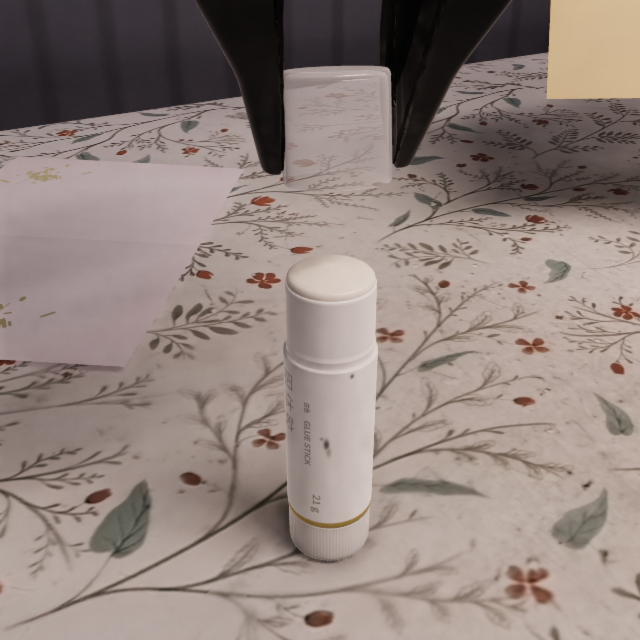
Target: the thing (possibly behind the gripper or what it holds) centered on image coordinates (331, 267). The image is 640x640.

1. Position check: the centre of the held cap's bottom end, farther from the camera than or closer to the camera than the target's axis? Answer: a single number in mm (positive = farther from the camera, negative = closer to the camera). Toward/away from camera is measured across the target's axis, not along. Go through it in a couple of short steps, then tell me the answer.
Bottom at (337,180), target at (331,267)
Gap along the axis ≈ 22.5 mm
Pushed straight on, it lands at (336,265)
Its miss has a component of 1.6 px farther from the camera
Scale that way ≈ 1.79 px/mm
Offset = 1.6 / 1.79 = 0.9 mm
So: 0.9
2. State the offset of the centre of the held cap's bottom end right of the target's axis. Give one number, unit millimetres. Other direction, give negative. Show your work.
Bottom at (337,180), target at (331,267)
Gap along the axis ≈ 22.5 mm
Pushed straight on, it lands at (336,265)
Its miss has a component of 5.7 px right
Scale that way ≈ 3.97 px/mm
Offset = 5.7 / 3.97 = 1.4 mm
So: 1.4
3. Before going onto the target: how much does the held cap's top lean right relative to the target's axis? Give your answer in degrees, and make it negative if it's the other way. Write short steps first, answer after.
Bottom at (337,180)
20 mm back along its center line: (335,93)
If it were straight, that would be at (338,96)
The difference has a component of 2.9 px left
At about 4.42 px/mm, that's 2.9 / 4.42 = 0.7 mm
Its top leans asin(0.7 / 20) = 2° that way, so its bottom points right
So: -2
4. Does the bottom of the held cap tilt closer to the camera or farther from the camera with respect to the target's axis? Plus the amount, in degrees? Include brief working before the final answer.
Bottom at (337,180)
20 mm back along its center line: (335,93)
If it were straight, that would be at (338,96)
The difference has a component of 3.8 px farther from the camera
At about 1.15 px/mm, that's 3.8 / 1.15 = 3.3 mm
Its top leans asin(3.3 / 20) = 9° that way, so its bottom points closer to the camera
So: Closer, 9°
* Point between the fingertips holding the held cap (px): (334,149)
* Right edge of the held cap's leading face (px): (392,179)
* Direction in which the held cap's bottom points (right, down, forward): [0.03, 0.93, 0.36]
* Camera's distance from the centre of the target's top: 19.4 cm
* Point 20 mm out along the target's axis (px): (331,192)
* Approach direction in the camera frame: [0.00, 0.86, 0.51]
